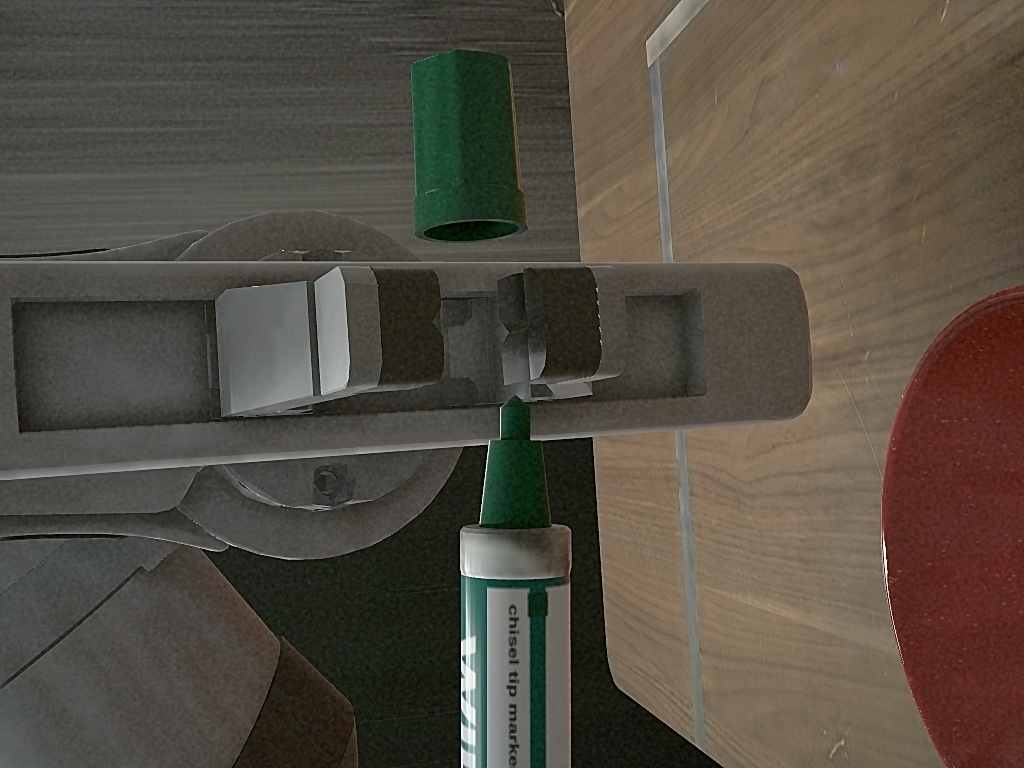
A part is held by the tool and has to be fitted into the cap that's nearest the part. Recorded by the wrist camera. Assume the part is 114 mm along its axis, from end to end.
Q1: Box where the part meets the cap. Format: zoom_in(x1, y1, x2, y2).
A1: zoom_in(260, 130, 860, 730)
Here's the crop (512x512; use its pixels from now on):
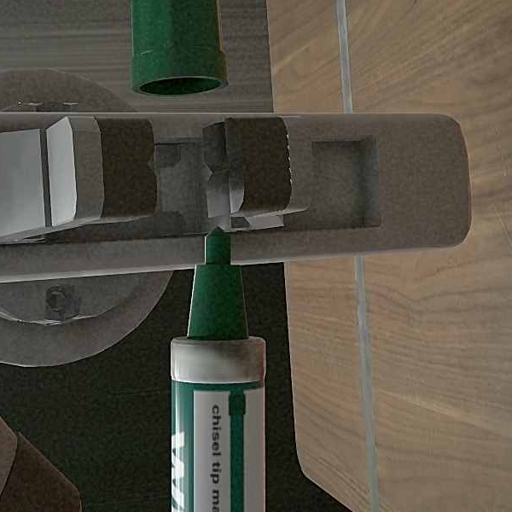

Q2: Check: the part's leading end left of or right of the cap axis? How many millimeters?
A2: right, 5 mm

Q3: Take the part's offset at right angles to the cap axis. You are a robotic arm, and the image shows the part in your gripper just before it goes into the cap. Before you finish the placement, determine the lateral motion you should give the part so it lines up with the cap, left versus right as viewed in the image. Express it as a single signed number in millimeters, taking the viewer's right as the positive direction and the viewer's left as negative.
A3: -5 mm

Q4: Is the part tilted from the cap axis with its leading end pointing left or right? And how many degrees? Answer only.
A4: right, 4°

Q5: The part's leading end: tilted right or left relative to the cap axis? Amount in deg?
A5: right, 4°
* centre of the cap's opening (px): (180, 86)
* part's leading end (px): (217, 225)
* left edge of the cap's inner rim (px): (139, 89)
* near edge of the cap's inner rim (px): (179, 77)
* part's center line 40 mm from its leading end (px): (218, 452)
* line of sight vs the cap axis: 78°
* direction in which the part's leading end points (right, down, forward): [0.00, -1.00, 0.06]
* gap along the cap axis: 26 mm
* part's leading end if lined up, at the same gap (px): (189, 228)
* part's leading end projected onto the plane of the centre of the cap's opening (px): (208, 82)
